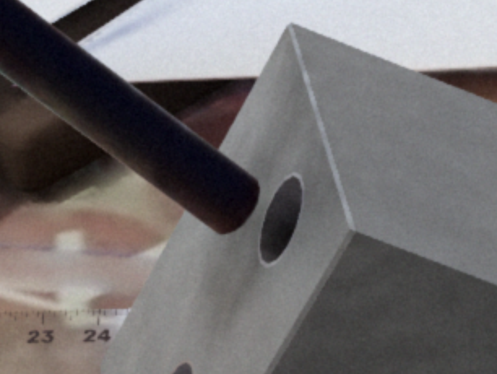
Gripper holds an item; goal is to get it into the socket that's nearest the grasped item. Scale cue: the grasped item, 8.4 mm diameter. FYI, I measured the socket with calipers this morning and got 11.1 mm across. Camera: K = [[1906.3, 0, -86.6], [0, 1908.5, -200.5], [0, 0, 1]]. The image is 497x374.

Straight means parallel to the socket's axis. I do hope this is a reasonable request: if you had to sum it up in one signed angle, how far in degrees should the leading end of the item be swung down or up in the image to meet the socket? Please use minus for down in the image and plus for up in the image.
+14°
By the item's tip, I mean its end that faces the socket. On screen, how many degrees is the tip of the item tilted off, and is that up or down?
14°, down
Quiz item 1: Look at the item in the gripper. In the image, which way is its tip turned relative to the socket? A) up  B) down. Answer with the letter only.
B
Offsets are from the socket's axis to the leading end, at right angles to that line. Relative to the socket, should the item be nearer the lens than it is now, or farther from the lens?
Nearer
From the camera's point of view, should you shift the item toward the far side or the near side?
The near side
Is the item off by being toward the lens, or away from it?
Away from the lens, 2.9 mm.
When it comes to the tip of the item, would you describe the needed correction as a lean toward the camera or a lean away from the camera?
Toward
